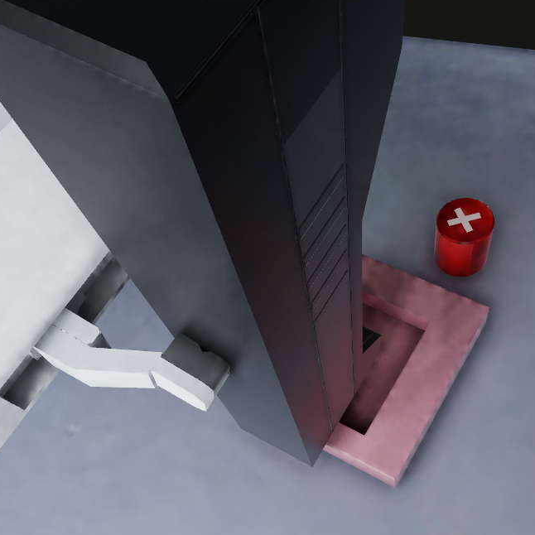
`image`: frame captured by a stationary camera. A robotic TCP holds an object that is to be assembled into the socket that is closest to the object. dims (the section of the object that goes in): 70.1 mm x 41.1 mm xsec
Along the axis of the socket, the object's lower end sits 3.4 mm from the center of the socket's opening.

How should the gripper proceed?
Tilt the object's upper end 4° left and 3° to the far side, pivoting on its lower end. Move the object 0.0295 m right and 0.0095 m to the far side. Then push it straight in.

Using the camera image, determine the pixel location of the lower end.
(312,389)

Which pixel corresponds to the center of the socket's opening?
(362,359)

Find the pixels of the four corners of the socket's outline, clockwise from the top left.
(360,290), (430,321), (364,435), (292,398)

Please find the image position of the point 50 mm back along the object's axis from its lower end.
(301,347)

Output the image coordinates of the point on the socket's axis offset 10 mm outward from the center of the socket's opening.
(360,350)

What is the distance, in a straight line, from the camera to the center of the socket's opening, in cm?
28.0 cm

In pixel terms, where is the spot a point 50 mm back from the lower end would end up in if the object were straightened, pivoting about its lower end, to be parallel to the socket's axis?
(291,344)

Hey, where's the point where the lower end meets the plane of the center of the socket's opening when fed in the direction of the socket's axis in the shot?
(313,392)
